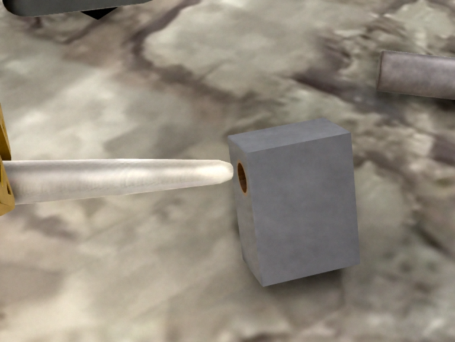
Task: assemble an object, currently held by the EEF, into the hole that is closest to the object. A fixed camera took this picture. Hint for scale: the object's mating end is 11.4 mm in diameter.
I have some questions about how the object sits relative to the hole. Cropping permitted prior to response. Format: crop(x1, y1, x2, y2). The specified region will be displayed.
crop(140, 100, 280, 240)
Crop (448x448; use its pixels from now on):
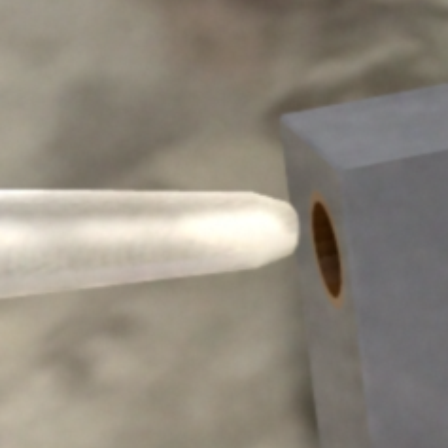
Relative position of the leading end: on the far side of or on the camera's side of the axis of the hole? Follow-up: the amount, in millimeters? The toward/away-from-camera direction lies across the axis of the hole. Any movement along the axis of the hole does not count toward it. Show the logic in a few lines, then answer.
Leading end at [293, 228], hole at [326, 249]
Gap along the axis ≈ 4.8 mm
Pushed straight in, it lands at [331, 220]
Its miss has a component of 10.4 px towards the camera
Scale that way ≈ 1.84 px/mm
Offset = 10.4 / 1.84 = 5.7 mm
Answer: 5.7 mm to the camera's side
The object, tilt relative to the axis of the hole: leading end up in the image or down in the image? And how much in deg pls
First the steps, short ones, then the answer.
Leading end at [293, 228]
20 mm back along its center line: [133, 235]
If it were straight, that would be at [133, 260]
The difference has a component of 24.2 px up in the image
At about 8.4 px/mm, that's 24.2 / 8.4 = 2.9 mm
Its rear end leans asin(2.9 / 20) = 8° that way, so its leading end points down in the image
Answer: 8 degrees down
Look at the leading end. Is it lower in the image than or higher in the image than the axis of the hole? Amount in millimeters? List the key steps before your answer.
Leading end at [293, 228], hole at [326, 249]
Gap along the axis ≈ 4.8 mm
Pushed straight in, it lands at [331, 220]
Its miss has a component of 27.5 px up in the image
Scale that way ≈ 8.15 px/mm
Offset = 27.5 / 8.15 = 3.4 mm
Answer: 3.4 mm higher
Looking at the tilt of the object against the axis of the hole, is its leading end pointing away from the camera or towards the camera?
away
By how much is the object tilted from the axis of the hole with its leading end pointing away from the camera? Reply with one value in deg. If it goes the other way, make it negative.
6
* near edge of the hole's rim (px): [337, 247]
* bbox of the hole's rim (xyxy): [312, 201, 341, 297]
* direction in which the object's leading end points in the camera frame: [0.95, -0.04, 0.31]
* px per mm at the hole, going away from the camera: 1.8
